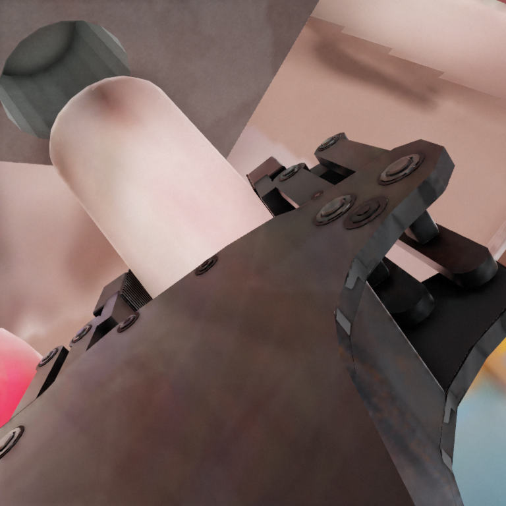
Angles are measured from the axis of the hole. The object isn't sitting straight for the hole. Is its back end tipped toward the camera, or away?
Away

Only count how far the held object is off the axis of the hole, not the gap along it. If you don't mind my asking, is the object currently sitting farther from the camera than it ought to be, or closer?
farther

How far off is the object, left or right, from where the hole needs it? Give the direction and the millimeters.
1 mm right

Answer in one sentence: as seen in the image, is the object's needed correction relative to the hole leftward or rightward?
Its needed correction is leftward.
